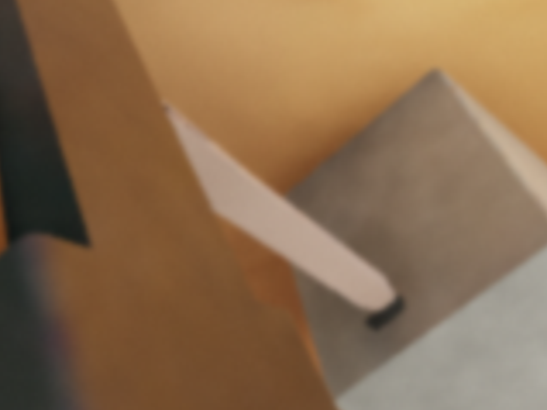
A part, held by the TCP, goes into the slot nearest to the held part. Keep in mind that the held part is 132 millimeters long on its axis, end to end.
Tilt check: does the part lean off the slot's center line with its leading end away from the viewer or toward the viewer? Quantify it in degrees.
3 degrees away
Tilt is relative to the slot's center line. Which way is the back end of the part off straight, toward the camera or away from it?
Toward the camera, by 3°.
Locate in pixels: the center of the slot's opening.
(384, 314)
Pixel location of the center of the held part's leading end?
(383, 300)
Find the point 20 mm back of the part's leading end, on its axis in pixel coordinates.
(291, 233)
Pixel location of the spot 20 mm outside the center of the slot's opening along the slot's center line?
(287, 245)
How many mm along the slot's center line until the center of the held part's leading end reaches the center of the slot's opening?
1.4 mm
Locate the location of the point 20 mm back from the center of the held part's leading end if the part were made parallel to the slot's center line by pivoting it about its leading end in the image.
(286, 230)
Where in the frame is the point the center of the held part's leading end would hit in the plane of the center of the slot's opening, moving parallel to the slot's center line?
(390, 304)
